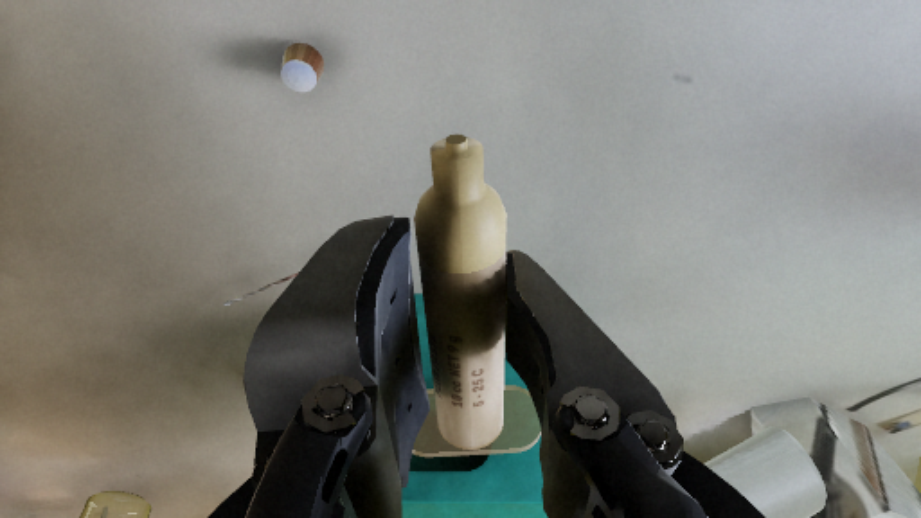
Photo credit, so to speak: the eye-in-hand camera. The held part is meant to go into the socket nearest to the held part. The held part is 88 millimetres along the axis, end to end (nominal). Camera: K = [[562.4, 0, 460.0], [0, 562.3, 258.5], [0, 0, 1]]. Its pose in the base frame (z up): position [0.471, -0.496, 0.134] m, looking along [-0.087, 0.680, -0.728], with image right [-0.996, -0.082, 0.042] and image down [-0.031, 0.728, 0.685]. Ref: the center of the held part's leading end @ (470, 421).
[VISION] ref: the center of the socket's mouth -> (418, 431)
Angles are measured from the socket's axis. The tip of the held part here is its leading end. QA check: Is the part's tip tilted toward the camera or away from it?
The tip is tilted 2° toward the camera.
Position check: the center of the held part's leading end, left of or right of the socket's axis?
right
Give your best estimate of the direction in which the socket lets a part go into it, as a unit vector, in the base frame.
[0.00, 1.00, 0.00]
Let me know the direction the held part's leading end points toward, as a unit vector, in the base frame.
[-0.12, 0.99, 0.05]
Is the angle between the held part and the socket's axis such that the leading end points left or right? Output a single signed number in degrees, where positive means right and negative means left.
7
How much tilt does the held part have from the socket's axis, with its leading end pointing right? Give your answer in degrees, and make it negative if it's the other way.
7
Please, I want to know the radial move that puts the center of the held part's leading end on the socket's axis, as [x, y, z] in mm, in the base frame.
[14.5, 0.0, 0.0]
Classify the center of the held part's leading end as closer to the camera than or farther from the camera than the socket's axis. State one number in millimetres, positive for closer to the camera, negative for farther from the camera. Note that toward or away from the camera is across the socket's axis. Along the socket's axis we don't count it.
-1.9
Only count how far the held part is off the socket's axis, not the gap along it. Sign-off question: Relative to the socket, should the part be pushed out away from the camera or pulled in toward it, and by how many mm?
In toward the camera, 1.9 mm
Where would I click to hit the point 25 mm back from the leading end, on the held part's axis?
(467, 364)
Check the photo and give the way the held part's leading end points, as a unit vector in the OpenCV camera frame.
[0.04, 0.76, 0.65]
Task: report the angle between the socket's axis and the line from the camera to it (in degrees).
30
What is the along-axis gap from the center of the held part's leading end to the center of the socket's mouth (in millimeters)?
5.5
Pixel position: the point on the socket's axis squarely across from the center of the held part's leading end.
(418, 421)
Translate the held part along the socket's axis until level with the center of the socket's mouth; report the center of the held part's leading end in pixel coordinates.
(468, 432)
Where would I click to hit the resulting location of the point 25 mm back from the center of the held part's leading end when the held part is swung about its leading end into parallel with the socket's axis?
(480, 368)
